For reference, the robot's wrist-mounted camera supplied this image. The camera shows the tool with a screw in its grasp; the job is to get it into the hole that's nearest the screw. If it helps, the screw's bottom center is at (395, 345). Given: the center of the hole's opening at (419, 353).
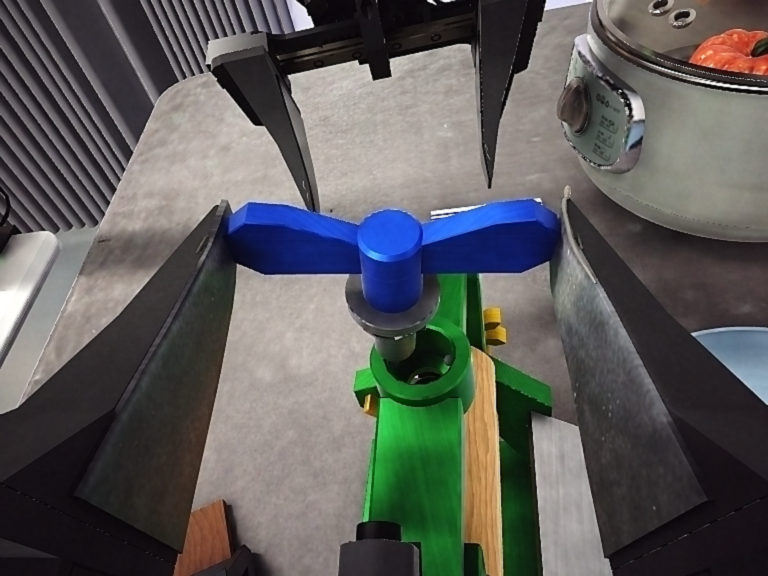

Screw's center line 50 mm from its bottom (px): (390, 238)
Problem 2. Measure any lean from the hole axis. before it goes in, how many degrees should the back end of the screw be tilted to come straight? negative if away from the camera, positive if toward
-9°
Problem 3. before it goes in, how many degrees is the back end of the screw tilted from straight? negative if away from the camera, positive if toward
+9°
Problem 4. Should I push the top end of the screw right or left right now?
Left
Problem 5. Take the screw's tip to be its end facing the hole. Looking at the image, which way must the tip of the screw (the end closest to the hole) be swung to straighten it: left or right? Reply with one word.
right
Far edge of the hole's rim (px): (411, 327)
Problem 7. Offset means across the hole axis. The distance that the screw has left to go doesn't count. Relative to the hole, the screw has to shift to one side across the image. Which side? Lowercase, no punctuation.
right
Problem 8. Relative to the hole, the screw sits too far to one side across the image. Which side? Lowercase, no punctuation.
left
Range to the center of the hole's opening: 16.5 cm
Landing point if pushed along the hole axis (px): (395, 348)
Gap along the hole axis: 1.3 mm
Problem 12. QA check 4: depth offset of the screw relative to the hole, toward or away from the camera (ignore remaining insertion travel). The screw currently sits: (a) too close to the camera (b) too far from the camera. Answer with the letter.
b
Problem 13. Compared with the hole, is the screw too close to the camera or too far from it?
Too far
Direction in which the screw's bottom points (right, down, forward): [0.04, 0.56, 0.83]
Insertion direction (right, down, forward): [0.18, 0.65, 0.74]
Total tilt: 11°
